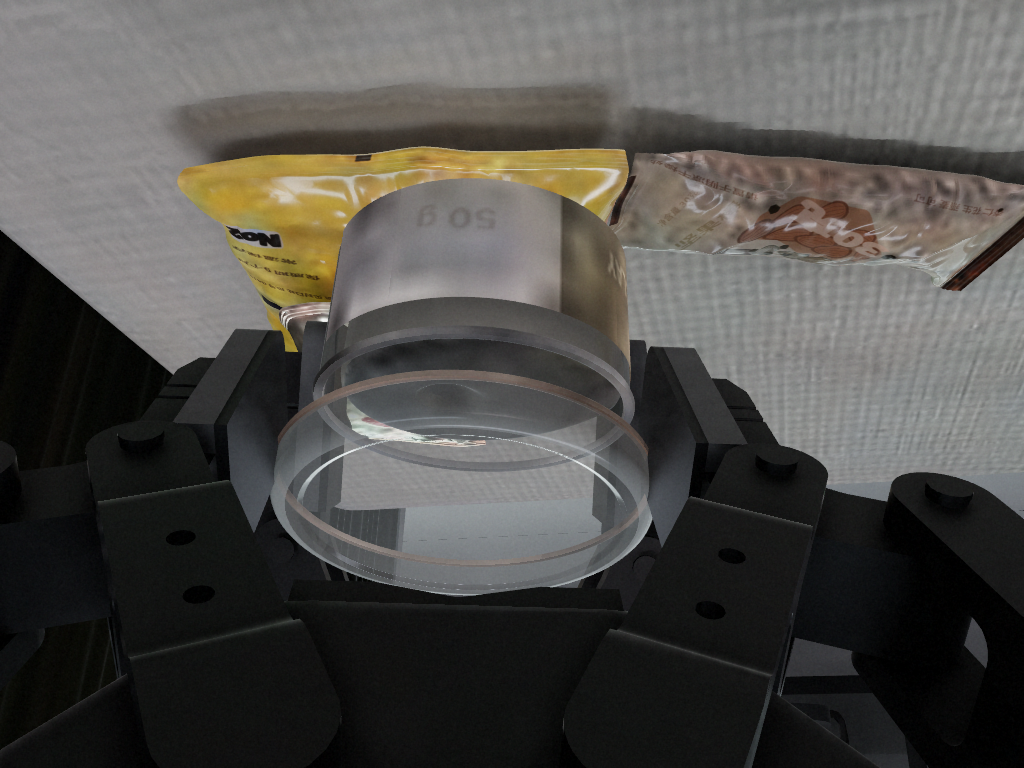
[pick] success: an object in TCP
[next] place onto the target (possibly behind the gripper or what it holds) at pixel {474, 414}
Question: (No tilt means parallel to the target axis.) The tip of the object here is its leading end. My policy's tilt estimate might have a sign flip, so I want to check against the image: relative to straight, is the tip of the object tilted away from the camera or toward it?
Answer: The tip is tilted away from the camera.

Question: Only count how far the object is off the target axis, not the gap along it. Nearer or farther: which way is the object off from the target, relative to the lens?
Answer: Nearer

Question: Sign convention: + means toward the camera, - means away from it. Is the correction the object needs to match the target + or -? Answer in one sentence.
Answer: The correction is -.

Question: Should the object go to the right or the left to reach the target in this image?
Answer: The right

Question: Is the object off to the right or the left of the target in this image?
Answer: The left

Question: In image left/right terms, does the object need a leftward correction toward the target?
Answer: No
